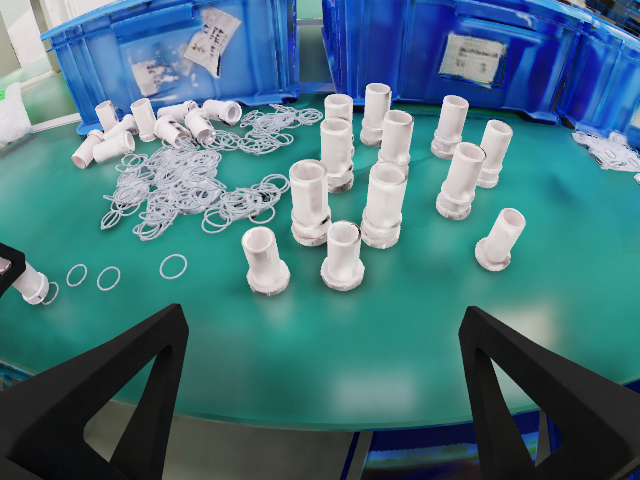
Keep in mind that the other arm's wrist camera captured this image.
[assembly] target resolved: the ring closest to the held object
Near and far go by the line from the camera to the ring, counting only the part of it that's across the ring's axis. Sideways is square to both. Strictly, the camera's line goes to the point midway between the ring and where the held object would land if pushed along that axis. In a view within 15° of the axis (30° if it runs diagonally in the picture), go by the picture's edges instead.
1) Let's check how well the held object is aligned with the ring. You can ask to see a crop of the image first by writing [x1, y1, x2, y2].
[0, 240, 100, 340]
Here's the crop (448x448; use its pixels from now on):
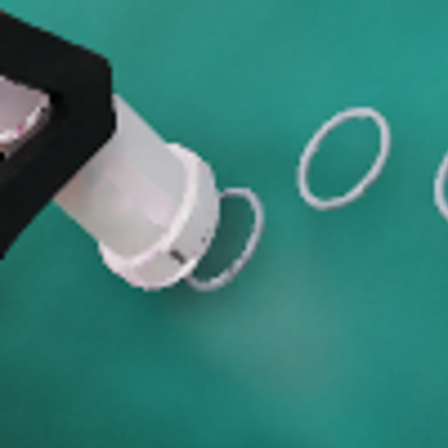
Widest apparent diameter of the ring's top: 113 px
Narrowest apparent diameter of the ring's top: 67 px
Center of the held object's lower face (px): (176, 232)
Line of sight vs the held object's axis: 56°
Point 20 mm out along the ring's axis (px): (160, 181)
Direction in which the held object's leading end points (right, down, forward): [0.04, 0.62, 0.78]

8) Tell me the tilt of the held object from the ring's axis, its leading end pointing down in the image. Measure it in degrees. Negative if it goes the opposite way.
-1
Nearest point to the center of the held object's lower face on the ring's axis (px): (207, 225)
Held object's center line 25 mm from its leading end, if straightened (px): (103, 163)

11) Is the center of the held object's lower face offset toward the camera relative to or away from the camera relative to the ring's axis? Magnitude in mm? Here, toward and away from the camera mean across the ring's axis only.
7.6 mm away

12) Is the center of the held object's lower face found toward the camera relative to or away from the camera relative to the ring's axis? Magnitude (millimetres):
7.6 mm away

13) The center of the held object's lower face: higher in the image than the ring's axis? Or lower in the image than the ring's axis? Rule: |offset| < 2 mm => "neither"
Lower

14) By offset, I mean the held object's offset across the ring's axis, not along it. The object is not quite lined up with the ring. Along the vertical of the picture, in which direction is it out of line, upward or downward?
Downward
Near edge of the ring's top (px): (244, 259)
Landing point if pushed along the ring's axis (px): (187, 243)
